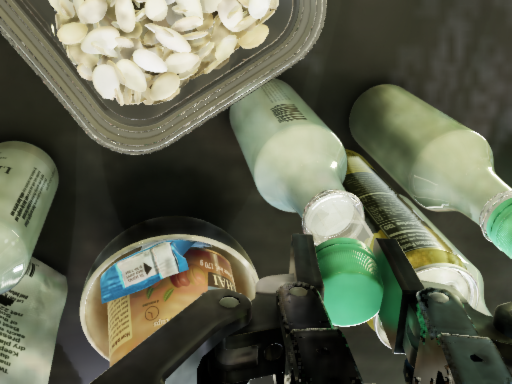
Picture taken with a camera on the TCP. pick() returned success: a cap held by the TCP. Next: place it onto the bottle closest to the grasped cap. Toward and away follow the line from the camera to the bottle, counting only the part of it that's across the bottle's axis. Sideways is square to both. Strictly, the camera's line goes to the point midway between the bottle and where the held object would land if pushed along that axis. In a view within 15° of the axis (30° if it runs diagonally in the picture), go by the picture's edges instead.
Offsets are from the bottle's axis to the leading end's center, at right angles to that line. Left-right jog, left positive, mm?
-6.7 mm
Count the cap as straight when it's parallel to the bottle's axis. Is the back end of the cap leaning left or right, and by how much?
Left, 12°
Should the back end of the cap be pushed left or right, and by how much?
Right, 12°
